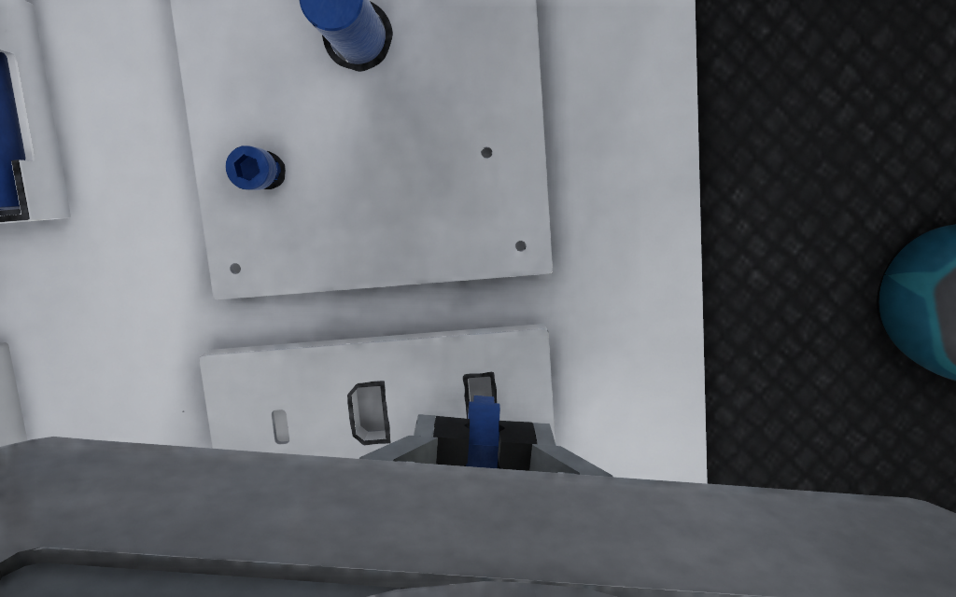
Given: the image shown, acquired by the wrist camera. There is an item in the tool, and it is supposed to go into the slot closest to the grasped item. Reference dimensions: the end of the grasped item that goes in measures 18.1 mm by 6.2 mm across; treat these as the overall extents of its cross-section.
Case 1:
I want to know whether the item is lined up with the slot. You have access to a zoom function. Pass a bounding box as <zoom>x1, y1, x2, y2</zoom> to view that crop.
<zoom>390, 320, 540, 470</zoom>
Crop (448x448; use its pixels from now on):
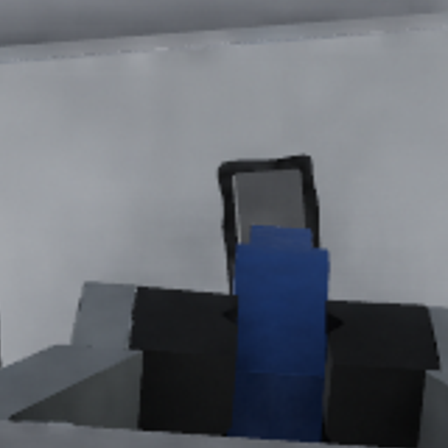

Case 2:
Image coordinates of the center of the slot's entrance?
(273, 256)

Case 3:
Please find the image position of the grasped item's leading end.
(274, 308)

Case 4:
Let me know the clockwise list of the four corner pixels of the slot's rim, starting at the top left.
(231, 173), (301, 168), (314, 337), (245, 342)

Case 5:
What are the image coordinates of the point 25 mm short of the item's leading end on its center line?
(274, 420)

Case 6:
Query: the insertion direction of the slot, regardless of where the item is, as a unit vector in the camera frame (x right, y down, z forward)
[0.00, -0.16, 0.99]

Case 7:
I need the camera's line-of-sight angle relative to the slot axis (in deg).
18°

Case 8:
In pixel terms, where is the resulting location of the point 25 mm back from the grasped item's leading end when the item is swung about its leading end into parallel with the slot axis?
(277, 404)

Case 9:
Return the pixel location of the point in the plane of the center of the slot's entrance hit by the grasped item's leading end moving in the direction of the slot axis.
(274, 270)

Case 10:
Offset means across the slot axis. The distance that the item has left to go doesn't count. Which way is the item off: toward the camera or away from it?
Away from the camera, 2 mm.

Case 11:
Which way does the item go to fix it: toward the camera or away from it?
Toward the camera, 2 mm.

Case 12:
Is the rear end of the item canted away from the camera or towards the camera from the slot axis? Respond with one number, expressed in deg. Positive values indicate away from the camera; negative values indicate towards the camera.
+3

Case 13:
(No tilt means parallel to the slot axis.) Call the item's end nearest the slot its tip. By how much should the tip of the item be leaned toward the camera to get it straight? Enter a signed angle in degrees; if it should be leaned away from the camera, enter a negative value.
-3°

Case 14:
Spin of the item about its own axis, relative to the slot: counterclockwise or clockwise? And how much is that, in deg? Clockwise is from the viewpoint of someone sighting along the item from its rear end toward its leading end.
clockwise, 8°

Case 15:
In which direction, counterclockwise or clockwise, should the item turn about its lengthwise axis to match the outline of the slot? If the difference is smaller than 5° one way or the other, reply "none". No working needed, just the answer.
counterclockwise
